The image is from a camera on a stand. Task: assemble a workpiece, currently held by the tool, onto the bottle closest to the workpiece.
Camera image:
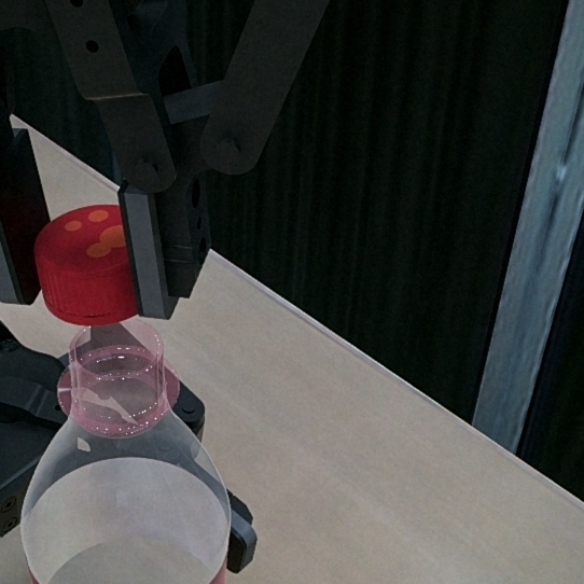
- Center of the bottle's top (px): (116, 346)
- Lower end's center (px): (103, 287)
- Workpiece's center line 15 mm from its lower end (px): (93, 238)
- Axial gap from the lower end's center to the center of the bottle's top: 24.1 mm
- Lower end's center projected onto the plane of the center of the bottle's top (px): (110, 359)
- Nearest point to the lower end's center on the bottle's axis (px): (109, 275)
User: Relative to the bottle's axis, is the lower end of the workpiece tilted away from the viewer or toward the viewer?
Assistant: Toward
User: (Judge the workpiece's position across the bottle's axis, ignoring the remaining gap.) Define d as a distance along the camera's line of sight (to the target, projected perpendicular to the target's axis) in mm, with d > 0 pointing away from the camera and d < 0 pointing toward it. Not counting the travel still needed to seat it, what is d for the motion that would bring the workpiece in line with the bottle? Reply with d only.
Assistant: 4.6
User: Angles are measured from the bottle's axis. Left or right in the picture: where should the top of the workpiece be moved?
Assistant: Right
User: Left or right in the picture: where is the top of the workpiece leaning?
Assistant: Left
